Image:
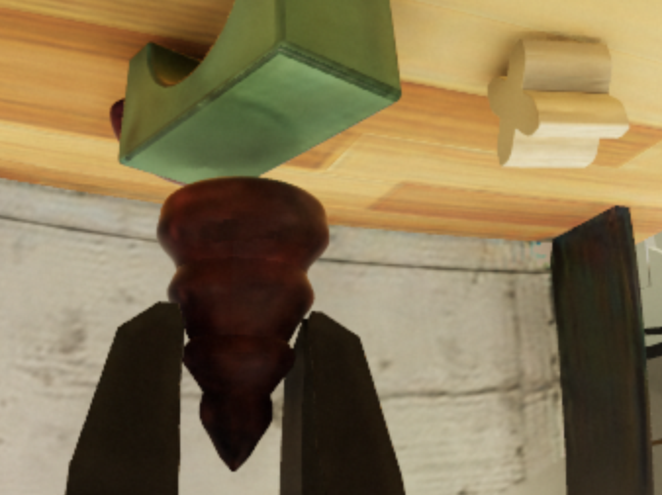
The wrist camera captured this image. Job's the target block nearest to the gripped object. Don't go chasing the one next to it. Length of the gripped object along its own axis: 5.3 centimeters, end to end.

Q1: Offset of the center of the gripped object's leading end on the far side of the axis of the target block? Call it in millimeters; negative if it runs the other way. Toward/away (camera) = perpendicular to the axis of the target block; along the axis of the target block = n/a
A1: 2.2

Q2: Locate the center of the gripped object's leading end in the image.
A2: [244, 200]

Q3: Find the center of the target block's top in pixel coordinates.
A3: [246, 137]

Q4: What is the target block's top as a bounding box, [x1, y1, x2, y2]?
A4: [114, 46, 406, 197]

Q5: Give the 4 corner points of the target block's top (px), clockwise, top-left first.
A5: [114, 165], [279, 46], [406, 100], [224, 197]

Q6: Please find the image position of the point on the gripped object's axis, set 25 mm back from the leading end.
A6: [239, 324]

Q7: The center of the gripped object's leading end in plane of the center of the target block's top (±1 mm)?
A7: No

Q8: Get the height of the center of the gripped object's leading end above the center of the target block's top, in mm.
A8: 12.9

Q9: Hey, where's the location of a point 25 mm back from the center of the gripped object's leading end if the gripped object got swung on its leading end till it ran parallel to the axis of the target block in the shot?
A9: [240, 324]

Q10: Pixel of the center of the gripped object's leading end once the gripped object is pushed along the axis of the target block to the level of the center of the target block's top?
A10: [245, 142]
